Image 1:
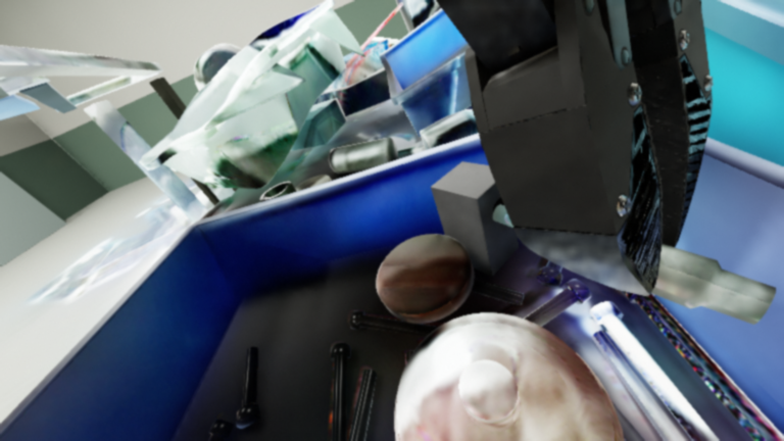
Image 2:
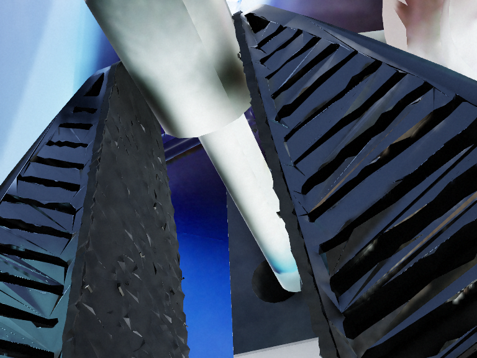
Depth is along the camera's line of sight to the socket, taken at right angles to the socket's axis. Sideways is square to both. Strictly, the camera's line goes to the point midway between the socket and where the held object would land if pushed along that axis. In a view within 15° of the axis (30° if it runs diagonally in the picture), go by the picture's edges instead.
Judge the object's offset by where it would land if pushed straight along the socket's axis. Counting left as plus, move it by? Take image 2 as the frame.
4.7 mm
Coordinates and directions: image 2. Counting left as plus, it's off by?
-4.7 mm
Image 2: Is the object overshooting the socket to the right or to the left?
right
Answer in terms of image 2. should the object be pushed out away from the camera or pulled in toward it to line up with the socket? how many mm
pushed out away from the camera, 4.1 mm
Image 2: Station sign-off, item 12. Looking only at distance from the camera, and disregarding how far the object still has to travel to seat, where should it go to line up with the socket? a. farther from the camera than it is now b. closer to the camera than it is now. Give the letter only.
a
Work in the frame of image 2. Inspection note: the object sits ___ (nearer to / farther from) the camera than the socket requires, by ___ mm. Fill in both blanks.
Nearer to, 4.1 mm
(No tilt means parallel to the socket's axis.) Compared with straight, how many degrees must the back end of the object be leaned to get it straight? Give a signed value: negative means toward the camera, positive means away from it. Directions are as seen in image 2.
-4°
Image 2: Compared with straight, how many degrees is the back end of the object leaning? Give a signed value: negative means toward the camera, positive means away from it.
+4°
